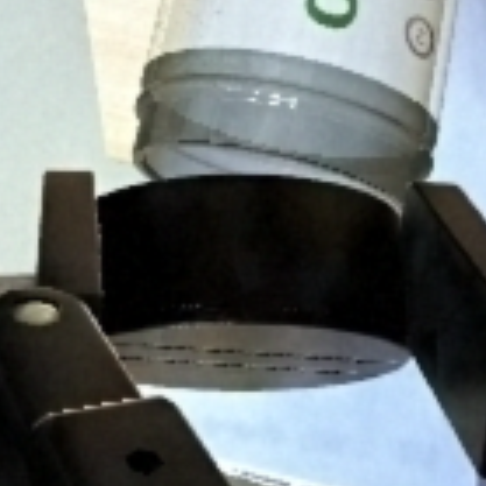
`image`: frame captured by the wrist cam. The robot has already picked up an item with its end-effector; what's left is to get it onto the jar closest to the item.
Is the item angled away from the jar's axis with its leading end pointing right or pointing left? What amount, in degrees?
13° left

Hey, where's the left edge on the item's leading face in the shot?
(68, 227)

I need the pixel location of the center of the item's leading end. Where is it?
(231, 228)

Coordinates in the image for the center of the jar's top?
(268, 192)

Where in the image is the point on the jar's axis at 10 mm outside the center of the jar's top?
(256, 255)

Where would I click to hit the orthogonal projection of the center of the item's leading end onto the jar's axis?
(259, 240)

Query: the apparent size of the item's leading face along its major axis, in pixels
333

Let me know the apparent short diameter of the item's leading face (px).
99

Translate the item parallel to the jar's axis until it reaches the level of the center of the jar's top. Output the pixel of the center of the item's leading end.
(242, 180)

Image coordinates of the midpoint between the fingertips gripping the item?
(242, 232)

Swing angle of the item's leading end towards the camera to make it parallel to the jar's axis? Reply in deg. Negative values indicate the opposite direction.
5

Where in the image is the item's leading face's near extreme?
(237, 172)

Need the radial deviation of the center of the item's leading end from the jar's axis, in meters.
0.0057
